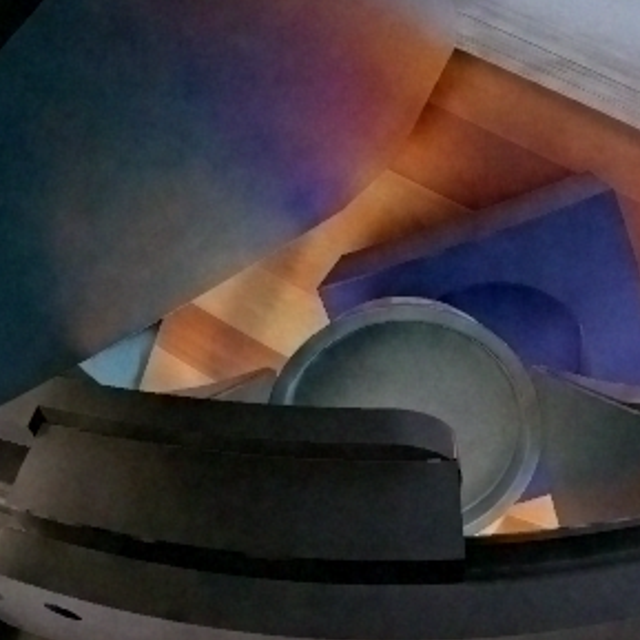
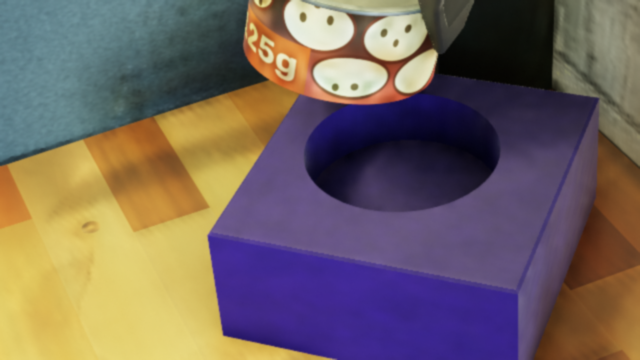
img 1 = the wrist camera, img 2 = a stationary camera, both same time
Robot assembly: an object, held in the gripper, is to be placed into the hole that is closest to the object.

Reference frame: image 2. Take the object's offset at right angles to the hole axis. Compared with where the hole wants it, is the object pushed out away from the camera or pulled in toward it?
Pushed out

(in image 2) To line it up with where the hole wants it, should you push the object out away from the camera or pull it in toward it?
Pull in

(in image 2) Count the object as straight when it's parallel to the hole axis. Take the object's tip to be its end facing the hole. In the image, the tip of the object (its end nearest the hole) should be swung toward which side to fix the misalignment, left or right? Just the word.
right

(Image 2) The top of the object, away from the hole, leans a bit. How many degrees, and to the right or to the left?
13° to the right

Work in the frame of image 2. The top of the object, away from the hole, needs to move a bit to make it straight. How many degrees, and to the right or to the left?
13° to the left

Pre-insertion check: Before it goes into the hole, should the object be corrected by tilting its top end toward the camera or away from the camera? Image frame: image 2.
Its top end should be tilted 6° toward the camera.

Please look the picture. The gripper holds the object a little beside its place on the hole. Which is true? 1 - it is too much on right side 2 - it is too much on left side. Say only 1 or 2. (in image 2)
2

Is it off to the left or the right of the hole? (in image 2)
left

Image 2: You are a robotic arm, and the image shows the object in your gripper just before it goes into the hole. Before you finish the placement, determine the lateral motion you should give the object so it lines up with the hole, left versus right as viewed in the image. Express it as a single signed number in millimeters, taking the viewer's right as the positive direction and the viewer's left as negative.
+18 mm
